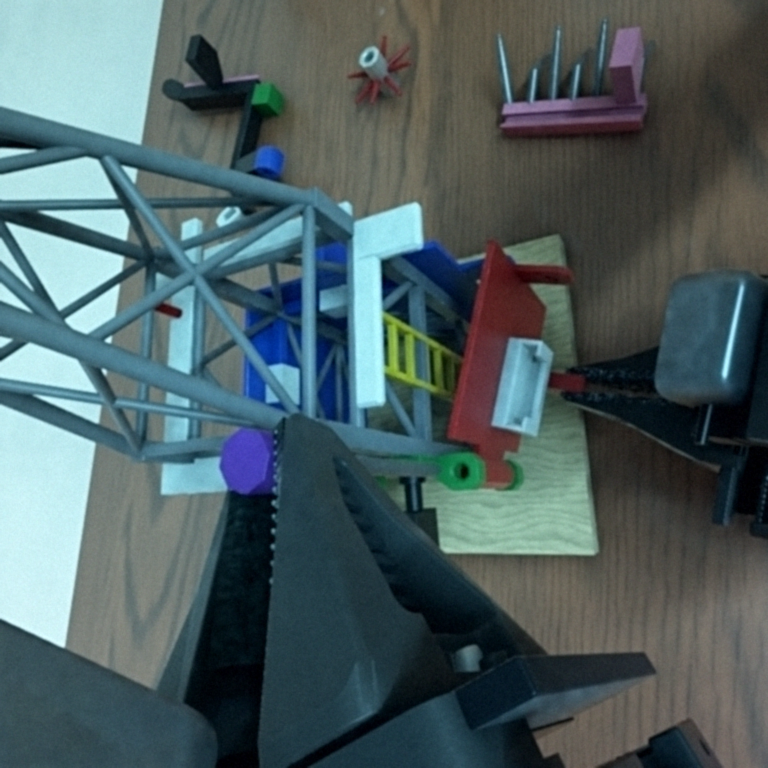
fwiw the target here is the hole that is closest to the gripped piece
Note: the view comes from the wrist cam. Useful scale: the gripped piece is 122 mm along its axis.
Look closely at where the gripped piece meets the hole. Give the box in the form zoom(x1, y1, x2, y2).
zoom(390, 410, 490, 510)
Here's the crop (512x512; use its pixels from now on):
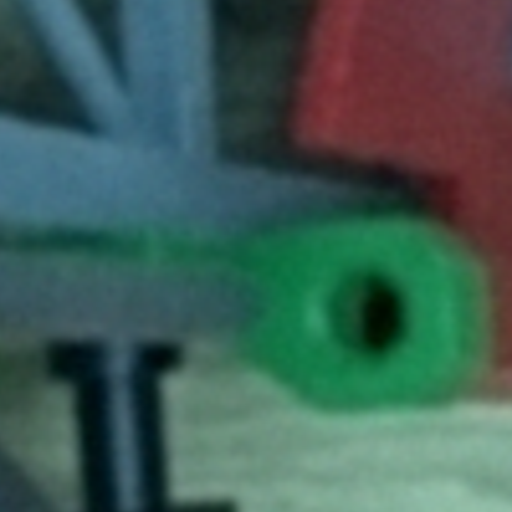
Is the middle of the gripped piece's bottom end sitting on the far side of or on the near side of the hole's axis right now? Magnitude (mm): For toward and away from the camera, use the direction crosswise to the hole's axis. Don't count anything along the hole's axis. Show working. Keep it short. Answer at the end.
Leading end at [255, 306], hole at [357, 314]
Gap along the axis ≈ 2.0 mm
Pushed straight in, it lands at [264, 307]
Its miss has a component of 93.6 px to the far side
Scale that way ≈ 11.05 px/mm
Offset = 93.6 / 11.05 = 8.5 mm
So: far side, 8.5 mm
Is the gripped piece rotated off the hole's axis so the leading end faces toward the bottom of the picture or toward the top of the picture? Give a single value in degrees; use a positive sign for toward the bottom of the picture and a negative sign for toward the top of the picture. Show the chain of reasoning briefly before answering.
Leading end at [255, 306]
30 mm back along its center line: [101, 299]
If it were straight, that would be at [97, 291]
The difference has a component of 7.1 px toward the bottom of the picture
At about 13.41 px/mm, that's 7.1 / 13.41 = 0.5 mm
Its tail end leans asin(0.5 / 30) = 1° that way, so its leading end points toward the top of the picture
So: -1
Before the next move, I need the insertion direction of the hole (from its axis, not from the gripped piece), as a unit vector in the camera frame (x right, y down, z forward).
[0.49, 0.17, 0.86]
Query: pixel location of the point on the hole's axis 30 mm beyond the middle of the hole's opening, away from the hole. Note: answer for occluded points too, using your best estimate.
[210, 300]
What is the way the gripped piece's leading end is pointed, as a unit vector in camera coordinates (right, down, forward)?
[0.48, 0.15, 0.87]
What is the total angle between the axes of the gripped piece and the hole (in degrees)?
1°
